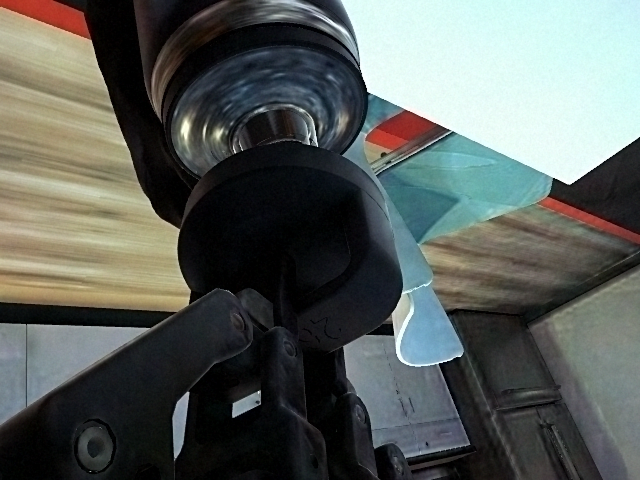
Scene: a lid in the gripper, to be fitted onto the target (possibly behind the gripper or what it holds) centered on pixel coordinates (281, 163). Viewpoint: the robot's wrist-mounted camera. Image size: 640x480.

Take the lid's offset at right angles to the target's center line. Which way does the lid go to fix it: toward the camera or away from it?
Toward the camera, 17.5 mm.

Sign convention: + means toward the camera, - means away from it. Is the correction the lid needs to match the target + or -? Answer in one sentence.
The correction is +.

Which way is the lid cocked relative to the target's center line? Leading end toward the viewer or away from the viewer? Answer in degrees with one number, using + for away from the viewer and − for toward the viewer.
+22

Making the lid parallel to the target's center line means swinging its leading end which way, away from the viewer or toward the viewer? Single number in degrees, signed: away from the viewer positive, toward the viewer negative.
-22

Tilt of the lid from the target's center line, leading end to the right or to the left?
Right

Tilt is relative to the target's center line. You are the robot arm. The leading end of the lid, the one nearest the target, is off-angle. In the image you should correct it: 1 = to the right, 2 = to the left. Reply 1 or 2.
2
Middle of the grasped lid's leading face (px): (287, 233)
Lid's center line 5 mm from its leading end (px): (287, 242)
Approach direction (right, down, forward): [-0.26, -0.83, 0.50]
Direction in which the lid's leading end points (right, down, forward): [-0.05, -0.62, 0.78]
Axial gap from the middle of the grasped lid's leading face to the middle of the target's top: 18.2 mm
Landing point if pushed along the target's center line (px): (276, 195)
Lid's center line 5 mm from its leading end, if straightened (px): (290, 245)
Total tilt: 23 degrees
